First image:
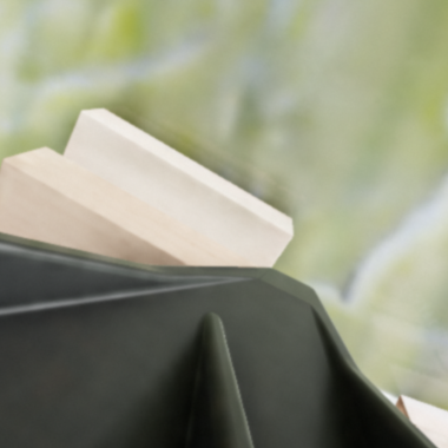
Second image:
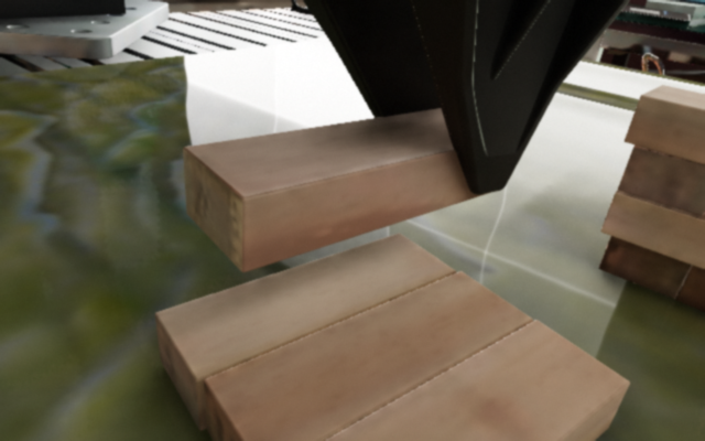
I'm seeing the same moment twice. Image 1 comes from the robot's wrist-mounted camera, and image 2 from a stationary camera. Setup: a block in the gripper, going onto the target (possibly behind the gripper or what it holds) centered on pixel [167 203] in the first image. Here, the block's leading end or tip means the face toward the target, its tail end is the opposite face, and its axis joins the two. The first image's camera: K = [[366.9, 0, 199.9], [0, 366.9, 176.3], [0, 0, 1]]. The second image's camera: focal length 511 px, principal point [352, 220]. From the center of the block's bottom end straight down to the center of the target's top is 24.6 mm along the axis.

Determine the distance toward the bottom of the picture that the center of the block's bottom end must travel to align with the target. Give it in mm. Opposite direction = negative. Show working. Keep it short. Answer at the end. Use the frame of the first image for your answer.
Leading end at [158, 259], target at [167, 203]
Gap along the axis ≈ 24.6 mm
Pushed straight on, it lands at [184, 224]
Its miss has a component of 19.7 px toward the bottom of the picture
Scale that way ≈ 3.06 px/mm
Offset = 19.7 / 3.06 = 6.4 mm
Final answer: -6.4
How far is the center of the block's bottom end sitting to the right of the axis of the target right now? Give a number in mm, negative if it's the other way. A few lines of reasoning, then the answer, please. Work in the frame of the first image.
Leading end at [158, 259], target at [167, 203]
Gap along the axis ≈ 24.6 mm
Pushed straight on, it lands at [184, 224]
Its miss has a component of 16.8 px to the right
Scale that way ≈ 3.11 px/mm
Offset = 16.8 / 3.11 = 5.4 mm
Final answer: 5.4
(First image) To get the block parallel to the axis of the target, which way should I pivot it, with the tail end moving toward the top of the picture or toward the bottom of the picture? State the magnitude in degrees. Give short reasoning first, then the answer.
Leading end at [158, 259]
10 mm back along its center line: [144, 280]
If it were straight, that would be at [143, 279]
The difference has a component of 0.9 px toward the bottom of the picture
At about 4.1 px/mm, that's 0.9 / 4.1 = 0.2 mm
Its tail end leans asin(0.2 / 10) = 1° that way, so its leading end points toward the top of the picture
Final answer: up, 1 deg
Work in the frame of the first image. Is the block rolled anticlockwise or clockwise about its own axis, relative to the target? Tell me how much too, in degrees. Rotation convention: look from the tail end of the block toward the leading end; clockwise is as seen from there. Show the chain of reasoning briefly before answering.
Across its leading end, its midline runs from [31, 186] to [293, 336]
Matched to the target, that would run from [32, 183] to [291, 339]
So it's rolled about 2° anticlockwise
Final answer: anticlockwise, 2 deg
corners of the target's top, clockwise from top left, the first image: [80, 108], [295, 235], [252, 297], [52, 175]
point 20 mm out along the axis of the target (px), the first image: [143, 226]
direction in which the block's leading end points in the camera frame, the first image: [0.21, -0.25, 0.94]
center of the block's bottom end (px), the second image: [362, 200]
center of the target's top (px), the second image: [321, 289]
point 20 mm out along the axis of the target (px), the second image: [326, 219]
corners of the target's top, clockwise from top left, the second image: [152, 311], [399, 231], [459, 271], [195, 383]
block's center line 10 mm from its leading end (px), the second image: [368, 160]
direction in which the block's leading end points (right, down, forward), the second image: [-0.11, 0.87, 0.49]
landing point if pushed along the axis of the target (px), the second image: [353, 286]
